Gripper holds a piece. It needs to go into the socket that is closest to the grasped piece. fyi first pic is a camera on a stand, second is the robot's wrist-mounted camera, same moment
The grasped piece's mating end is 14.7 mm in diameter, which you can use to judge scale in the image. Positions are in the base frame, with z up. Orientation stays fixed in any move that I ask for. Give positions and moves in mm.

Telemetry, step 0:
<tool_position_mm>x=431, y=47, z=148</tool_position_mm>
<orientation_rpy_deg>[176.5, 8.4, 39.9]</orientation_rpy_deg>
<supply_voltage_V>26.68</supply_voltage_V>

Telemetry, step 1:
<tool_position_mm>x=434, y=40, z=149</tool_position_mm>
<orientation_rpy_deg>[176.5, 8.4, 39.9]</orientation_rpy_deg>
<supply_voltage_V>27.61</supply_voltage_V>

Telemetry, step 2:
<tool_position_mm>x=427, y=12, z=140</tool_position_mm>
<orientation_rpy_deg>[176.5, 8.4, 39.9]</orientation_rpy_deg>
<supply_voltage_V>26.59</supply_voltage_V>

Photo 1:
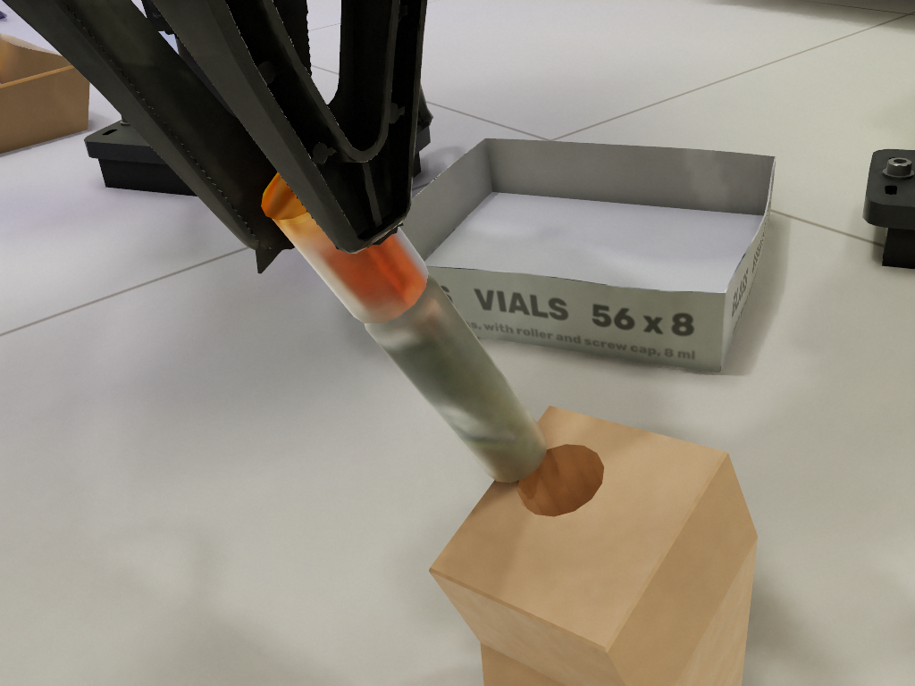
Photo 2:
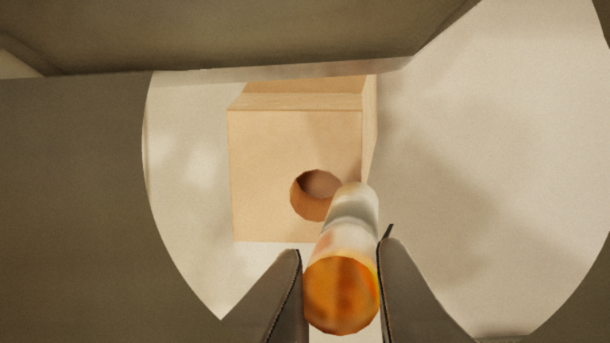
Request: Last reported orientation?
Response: [176.5, 8.4, 39.9]

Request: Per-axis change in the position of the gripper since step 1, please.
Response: x=-7, y=-28, z=-9
